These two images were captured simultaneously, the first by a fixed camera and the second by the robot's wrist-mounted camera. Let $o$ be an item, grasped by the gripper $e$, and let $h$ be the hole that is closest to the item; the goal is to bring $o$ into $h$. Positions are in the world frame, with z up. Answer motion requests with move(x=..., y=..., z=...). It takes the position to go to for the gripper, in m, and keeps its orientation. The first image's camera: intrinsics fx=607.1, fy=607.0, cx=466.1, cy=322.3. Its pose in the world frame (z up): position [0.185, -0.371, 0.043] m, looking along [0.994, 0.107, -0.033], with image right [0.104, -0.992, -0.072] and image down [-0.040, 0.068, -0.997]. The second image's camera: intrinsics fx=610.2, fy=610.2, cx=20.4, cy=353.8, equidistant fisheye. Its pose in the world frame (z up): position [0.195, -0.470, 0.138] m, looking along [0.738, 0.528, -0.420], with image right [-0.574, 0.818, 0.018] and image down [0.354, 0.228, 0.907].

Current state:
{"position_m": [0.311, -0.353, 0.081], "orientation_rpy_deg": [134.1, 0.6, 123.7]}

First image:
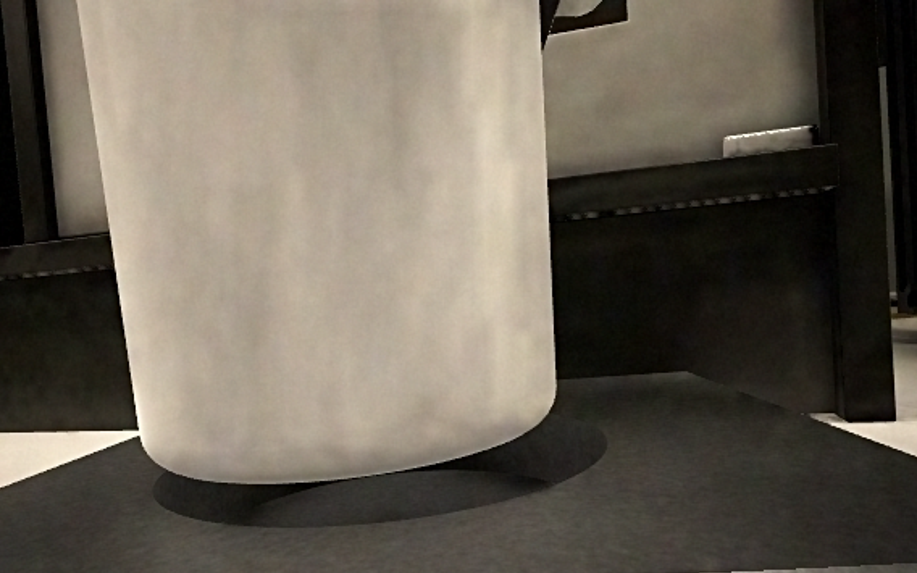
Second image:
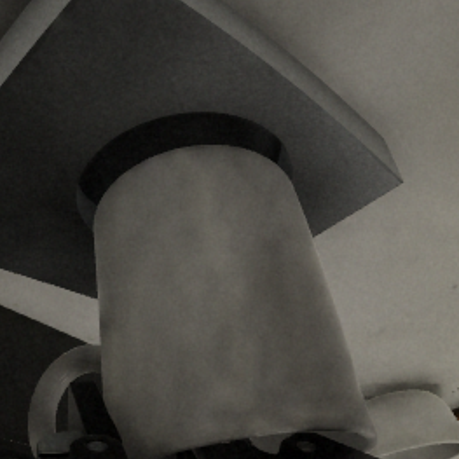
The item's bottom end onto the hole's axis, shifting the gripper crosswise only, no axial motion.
move(x=0.309, y=-0.358, z=0.081)
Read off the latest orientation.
[134.1, 0.6, 123.7]
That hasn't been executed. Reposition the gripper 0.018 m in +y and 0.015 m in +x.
move(x=0.326, y=-0.335, z=0.081)
